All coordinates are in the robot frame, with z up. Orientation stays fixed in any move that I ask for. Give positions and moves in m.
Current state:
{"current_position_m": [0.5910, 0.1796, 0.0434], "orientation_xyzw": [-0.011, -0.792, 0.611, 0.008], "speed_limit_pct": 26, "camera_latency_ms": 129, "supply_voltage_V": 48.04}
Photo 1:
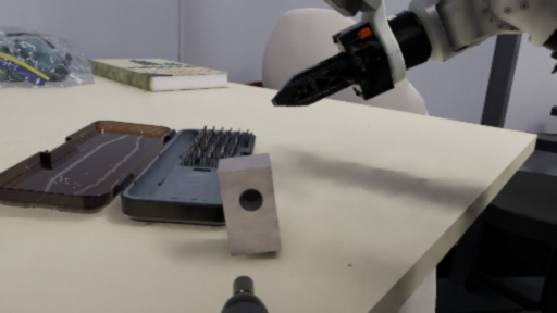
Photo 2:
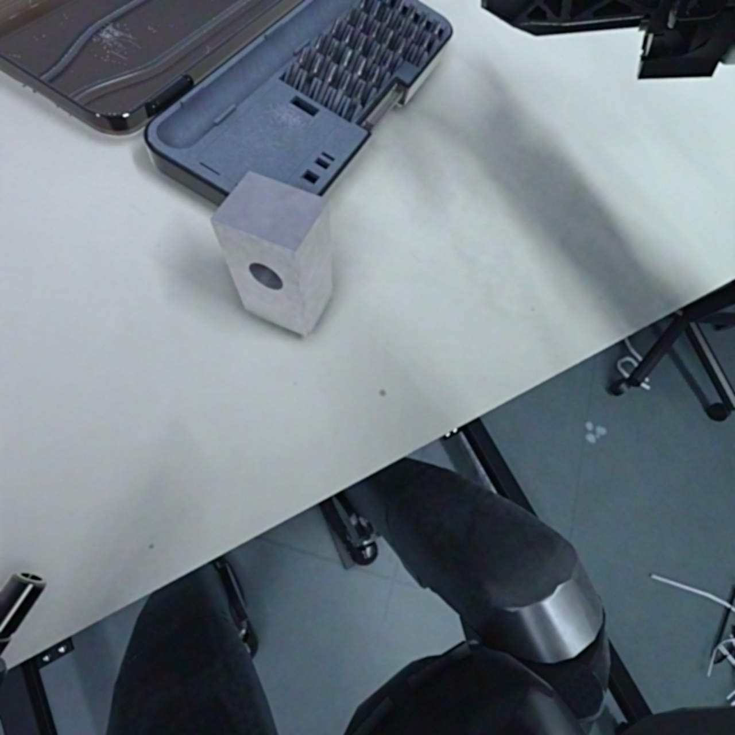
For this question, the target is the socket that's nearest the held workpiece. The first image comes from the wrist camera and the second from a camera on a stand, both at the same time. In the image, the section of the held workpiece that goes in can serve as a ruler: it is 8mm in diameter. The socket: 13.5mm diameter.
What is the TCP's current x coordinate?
0.5910 m

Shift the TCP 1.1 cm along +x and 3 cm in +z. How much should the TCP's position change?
[0.0110, 0.0000, 0.0300]
